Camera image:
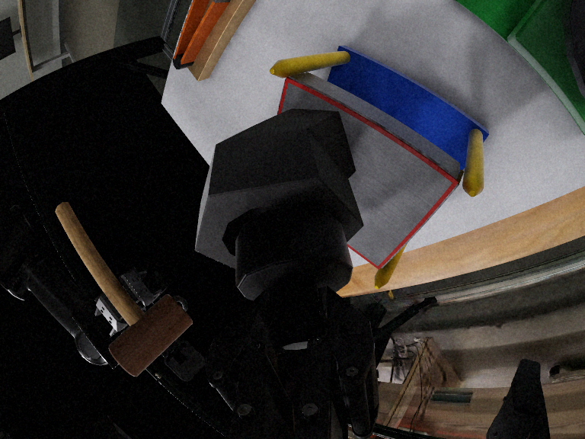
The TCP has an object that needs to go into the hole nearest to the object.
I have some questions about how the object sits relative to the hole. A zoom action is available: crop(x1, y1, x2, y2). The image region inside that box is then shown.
crop(140, 130, 400, 390)
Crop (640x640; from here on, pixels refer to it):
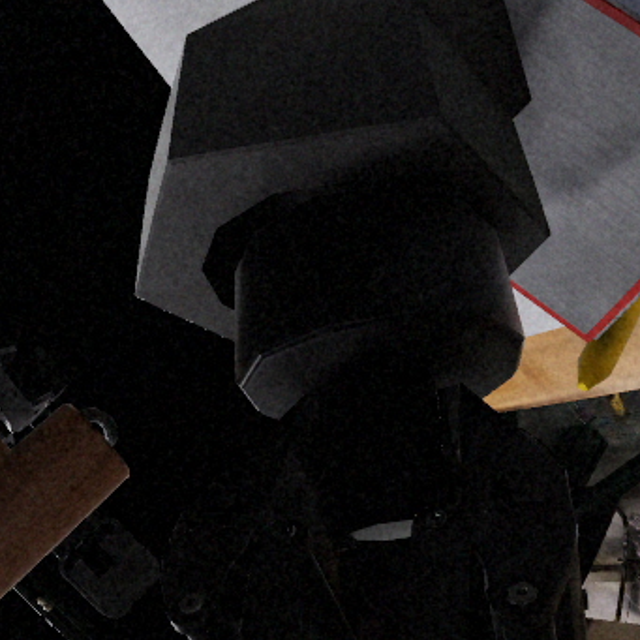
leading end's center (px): (367, 264)
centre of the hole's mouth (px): (337, 269)
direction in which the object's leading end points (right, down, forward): [-0.12, -0.79, 0.60]
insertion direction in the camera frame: [-0.11, -0.79, 0.60]
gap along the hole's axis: 2.2 mm
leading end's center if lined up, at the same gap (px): (338, 277)
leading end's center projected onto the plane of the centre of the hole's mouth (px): (366, 256)
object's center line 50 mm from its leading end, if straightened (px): (394, 480)
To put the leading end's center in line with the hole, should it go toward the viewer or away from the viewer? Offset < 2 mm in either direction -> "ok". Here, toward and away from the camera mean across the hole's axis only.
away
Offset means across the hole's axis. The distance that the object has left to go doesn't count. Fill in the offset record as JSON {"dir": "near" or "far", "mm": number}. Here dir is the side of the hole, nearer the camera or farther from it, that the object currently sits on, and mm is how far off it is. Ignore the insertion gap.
{"dir": "near", "mm": 4.2}
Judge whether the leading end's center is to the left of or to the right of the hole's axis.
right
